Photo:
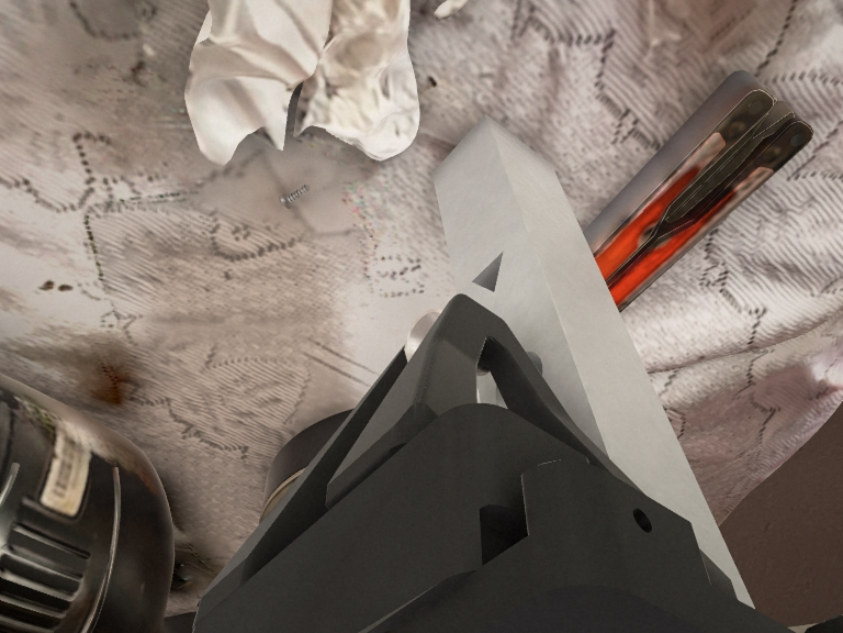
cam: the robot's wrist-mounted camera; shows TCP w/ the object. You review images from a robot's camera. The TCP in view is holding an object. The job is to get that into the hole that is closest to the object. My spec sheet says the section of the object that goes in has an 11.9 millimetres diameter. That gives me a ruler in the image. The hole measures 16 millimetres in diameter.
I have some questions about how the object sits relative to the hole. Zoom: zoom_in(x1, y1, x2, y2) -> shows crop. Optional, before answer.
zoom_in(450, 320, 570, 440)
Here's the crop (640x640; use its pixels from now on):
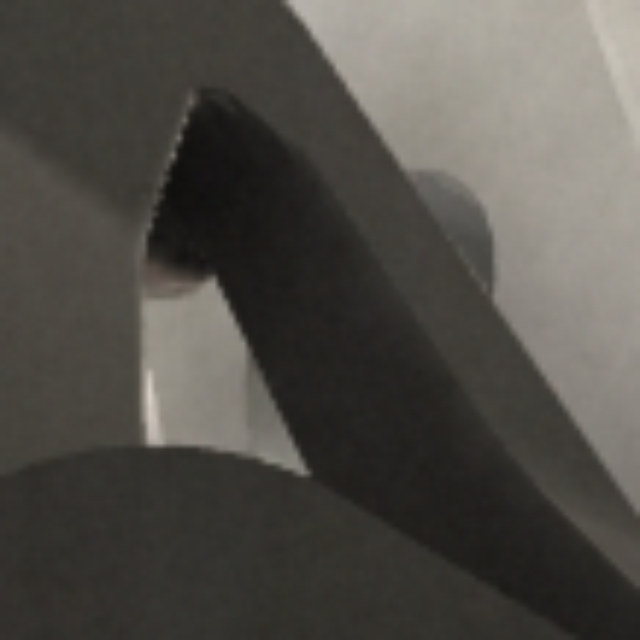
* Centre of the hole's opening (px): x=366, y=327
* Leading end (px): x=189, y=238
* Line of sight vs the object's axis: 47°
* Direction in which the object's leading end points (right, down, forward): [0.73, 0.30, 0.61]
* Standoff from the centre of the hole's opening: 12.0 mm
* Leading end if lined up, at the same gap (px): x=175, y=222
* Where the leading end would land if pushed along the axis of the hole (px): x=380, y=344
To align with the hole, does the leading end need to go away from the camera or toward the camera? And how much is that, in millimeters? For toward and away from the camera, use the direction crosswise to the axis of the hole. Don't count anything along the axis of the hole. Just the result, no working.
Away, 1.5 mm
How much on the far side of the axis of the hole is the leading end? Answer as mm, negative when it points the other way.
-1.5
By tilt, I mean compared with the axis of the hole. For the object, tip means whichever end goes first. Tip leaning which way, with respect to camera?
Away from the camera.
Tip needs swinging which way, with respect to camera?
Toward the camera.
